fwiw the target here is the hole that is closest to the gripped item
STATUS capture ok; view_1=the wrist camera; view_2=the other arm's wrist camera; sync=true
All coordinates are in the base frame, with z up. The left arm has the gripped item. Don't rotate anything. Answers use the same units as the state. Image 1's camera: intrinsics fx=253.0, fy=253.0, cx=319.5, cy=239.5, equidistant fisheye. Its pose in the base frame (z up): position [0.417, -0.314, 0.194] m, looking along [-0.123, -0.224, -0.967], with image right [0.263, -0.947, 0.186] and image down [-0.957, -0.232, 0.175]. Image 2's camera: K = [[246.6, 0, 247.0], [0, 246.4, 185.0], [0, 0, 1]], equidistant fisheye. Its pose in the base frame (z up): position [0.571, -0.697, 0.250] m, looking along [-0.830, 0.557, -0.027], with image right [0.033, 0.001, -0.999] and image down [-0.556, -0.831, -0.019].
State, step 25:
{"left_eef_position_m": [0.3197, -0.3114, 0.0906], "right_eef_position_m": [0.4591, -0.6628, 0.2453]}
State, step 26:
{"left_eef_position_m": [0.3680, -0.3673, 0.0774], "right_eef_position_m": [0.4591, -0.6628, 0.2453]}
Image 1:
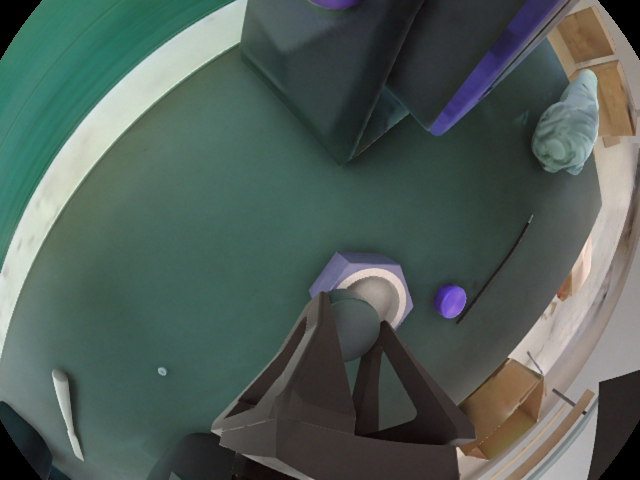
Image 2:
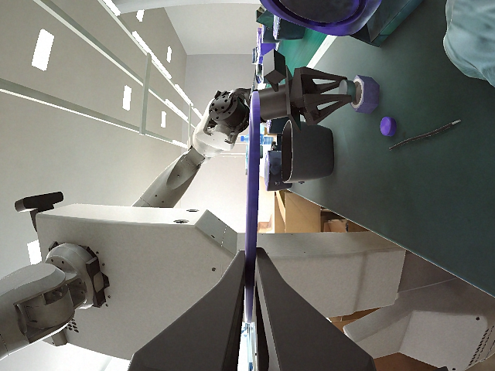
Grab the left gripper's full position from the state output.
[0.3680, -0.3673, 0.0774]

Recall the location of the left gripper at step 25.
[0.3197, -0.3114, 0.0906]
